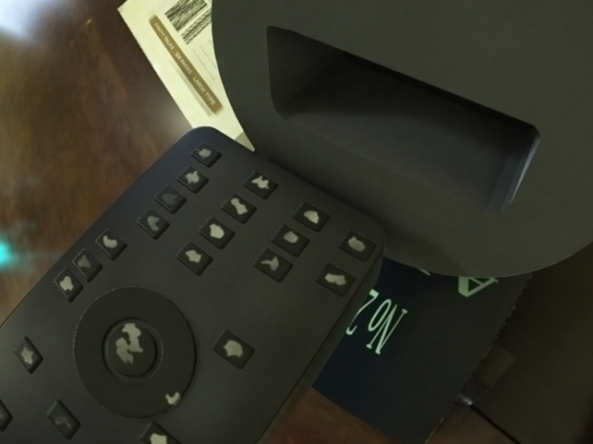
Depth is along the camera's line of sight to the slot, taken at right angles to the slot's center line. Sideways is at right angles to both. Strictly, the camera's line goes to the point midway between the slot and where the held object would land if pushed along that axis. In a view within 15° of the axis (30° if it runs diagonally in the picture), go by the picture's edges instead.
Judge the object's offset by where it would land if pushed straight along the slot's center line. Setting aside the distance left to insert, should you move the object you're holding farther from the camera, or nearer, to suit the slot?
Nearer
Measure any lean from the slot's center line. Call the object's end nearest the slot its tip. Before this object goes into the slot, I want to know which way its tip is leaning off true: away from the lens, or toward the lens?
Toward the lens
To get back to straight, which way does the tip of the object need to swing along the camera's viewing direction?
Away from the camera
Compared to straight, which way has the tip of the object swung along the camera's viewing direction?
Toward the camera
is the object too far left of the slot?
yes
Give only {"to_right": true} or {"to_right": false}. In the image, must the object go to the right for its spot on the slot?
{"to_right": true}
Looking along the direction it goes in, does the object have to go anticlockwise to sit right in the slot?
Yes
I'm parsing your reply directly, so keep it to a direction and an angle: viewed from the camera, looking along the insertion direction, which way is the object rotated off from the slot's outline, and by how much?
clockwise 3°
